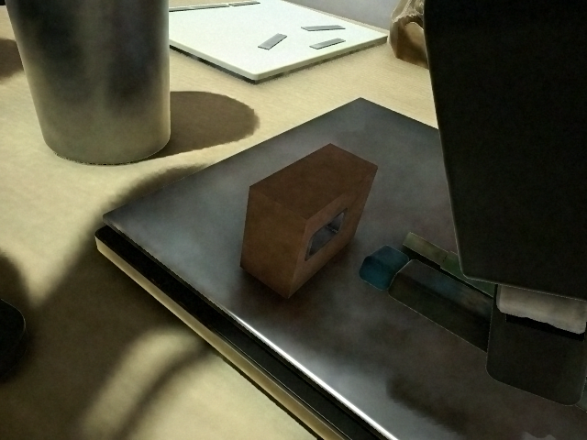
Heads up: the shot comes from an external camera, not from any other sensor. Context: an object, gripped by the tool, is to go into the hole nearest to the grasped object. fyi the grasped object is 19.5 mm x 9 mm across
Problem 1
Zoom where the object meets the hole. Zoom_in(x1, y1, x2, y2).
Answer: zoom_in(220, 110, 540, 430)
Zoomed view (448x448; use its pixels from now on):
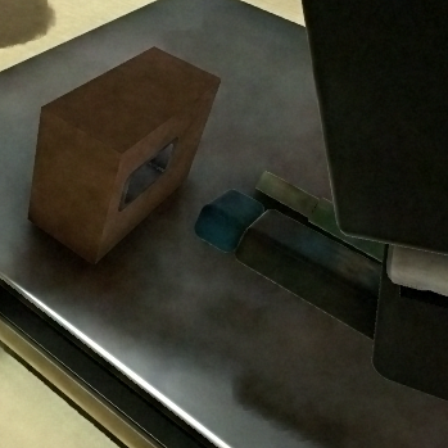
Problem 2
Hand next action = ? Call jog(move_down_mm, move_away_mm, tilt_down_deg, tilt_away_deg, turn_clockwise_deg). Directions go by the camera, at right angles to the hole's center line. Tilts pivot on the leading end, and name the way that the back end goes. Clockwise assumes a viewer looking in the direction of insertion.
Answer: jog(0.1, -0.2, 1, 2, -16)
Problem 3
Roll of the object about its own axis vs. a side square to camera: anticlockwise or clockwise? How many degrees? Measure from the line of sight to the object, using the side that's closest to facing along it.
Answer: Anticlockwise, 24 degrees
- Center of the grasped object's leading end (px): (210, 208)
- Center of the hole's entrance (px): (149, 173)
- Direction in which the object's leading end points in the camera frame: [-0.79, -0.45, 0.41]
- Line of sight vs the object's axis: 78 degrees
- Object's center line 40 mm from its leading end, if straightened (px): (369, 301)
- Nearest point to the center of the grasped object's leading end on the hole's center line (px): (209, 208)
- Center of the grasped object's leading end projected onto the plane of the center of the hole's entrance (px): (150, 172)
